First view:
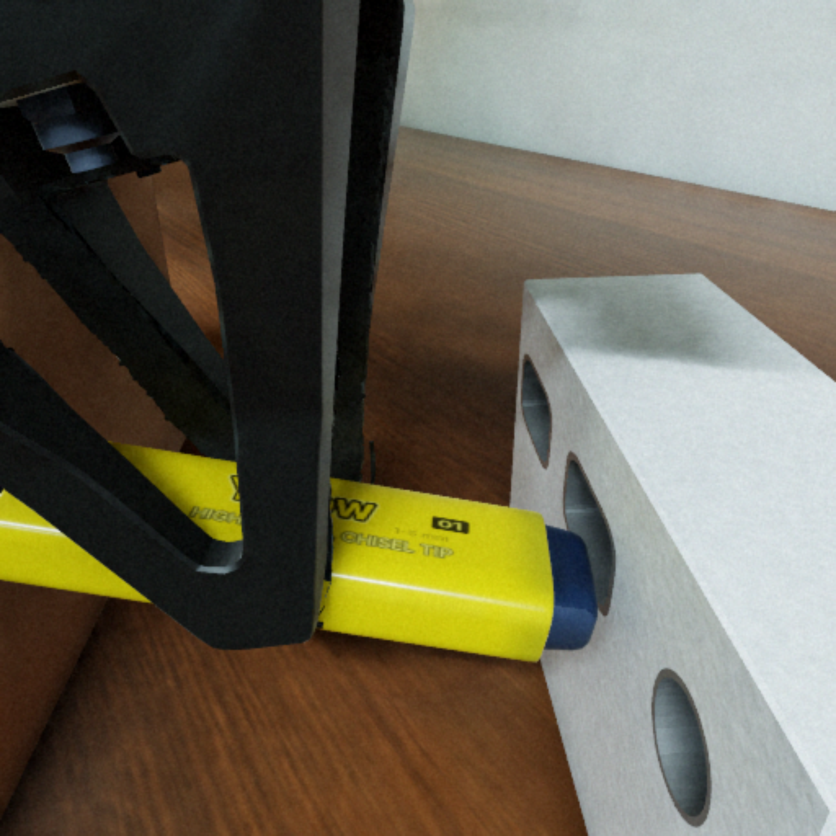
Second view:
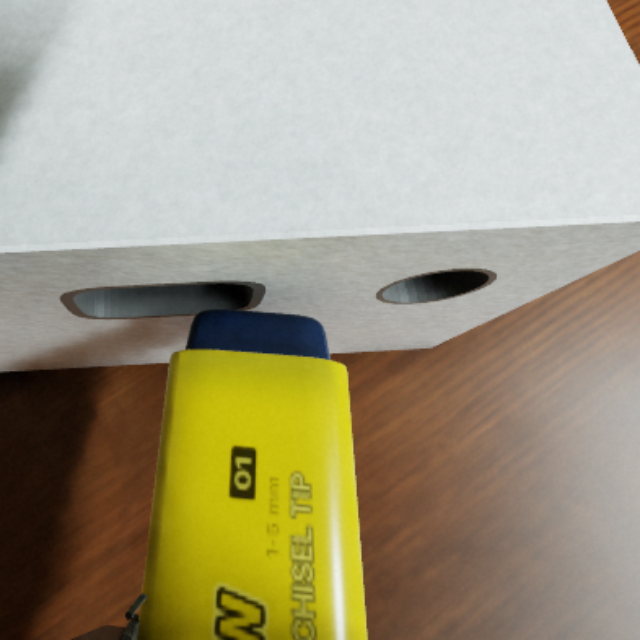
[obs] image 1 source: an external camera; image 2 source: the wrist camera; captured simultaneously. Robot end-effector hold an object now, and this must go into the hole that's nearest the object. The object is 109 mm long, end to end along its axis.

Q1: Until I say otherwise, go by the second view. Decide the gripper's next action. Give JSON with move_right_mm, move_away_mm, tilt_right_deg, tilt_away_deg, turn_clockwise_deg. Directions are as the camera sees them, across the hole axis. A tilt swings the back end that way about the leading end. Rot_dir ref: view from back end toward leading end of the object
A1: {"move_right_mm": -13.3, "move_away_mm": -1.4, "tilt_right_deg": 8, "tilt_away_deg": 9, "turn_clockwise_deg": 0}
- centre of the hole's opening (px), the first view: x=586, y=528
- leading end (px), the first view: x=586, y=590
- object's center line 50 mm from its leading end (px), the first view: x=250, y=536
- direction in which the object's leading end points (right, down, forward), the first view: [0.99, 0.16, 0.01]
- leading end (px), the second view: x=256, y=321
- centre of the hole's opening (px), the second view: x=165, y=302
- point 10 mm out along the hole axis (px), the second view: x=167, y=371
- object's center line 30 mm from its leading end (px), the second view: x=250, y=562
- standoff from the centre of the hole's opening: 0.34 cm
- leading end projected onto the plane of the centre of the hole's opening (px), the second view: x=254, y=299
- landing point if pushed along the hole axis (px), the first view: x=609, y=589
